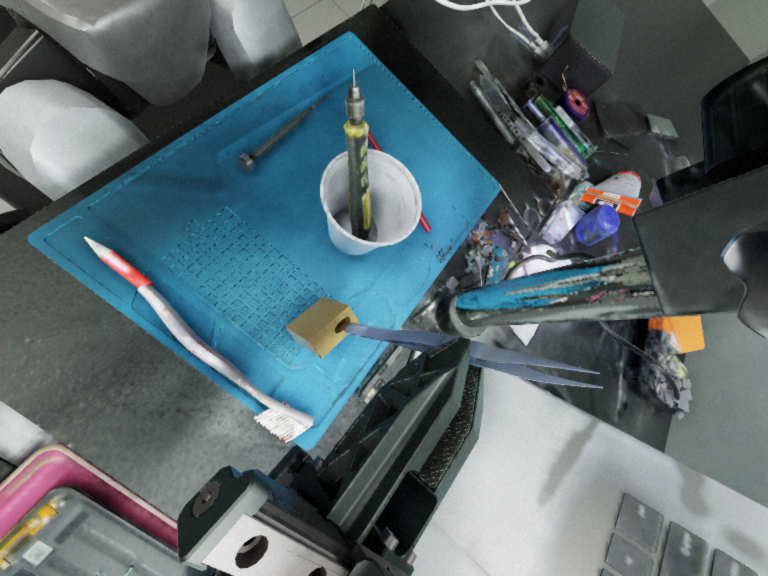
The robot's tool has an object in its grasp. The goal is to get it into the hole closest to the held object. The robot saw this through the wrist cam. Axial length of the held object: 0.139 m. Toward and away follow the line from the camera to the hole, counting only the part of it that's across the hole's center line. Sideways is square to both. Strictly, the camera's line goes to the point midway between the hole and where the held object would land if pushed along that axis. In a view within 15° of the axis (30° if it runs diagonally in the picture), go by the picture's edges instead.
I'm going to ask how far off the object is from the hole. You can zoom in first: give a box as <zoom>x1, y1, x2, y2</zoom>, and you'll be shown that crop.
<zoom>300, 270, 400, 370</zoom>
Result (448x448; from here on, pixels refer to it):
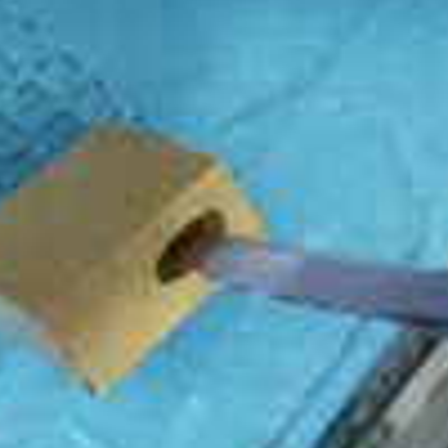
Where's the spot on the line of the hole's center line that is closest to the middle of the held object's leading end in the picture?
(196, 249)
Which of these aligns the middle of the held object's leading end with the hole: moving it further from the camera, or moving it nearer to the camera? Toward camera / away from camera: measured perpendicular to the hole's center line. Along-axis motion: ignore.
Nearer
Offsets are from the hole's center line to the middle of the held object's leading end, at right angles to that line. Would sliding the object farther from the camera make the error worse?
Yes
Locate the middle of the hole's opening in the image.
(191, 247)
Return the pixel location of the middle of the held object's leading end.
(210, 254)
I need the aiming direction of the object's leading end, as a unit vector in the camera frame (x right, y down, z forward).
[-0.67, -0.02, 0.74]
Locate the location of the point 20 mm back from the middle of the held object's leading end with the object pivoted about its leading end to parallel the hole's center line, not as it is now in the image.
(288, 288)
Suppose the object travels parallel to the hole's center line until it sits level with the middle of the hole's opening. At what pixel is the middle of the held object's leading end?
(205, 251)
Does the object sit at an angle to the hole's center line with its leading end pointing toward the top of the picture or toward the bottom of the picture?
Down
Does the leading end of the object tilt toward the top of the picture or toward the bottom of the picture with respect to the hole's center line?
Down
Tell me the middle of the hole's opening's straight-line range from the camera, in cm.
19.4 cm
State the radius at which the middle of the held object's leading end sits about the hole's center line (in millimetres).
2.8
